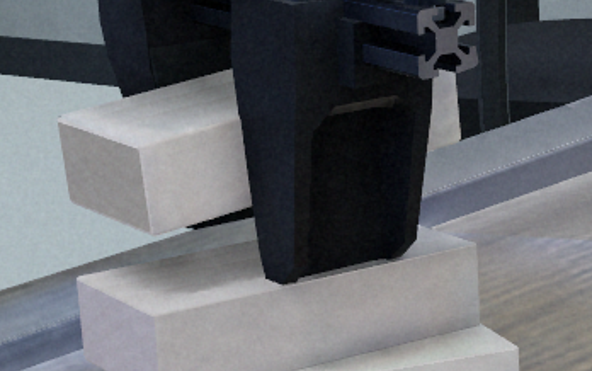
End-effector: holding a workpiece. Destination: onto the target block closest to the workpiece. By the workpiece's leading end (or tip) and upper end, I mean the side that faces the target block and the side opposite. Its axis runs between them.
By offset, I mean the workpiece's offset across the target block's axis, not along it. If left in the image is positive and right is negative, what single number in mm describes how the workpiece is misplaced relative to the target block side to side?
+0.6 mm

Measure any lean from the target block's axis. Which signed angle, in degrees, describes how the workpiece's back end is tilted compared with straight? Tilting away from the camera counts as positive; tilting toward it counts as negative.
-4°

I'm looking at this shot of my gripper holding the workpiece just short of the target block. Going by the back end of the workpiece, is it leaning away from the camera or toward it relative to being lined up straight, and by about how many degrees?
Toward the camera, 4°

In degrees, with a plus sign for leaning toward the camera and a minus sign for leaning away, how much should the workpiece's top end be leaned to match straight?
-4°

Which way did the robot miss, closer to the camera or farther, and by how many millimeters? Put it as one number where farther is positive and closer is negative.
+7.1 mm

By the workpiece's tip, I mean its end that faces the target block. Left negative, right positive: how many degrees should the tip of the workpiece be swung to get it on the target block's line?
-3°

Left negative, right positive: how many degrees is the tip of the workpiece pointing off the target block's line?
3°

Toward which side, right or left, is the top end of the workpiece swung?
left
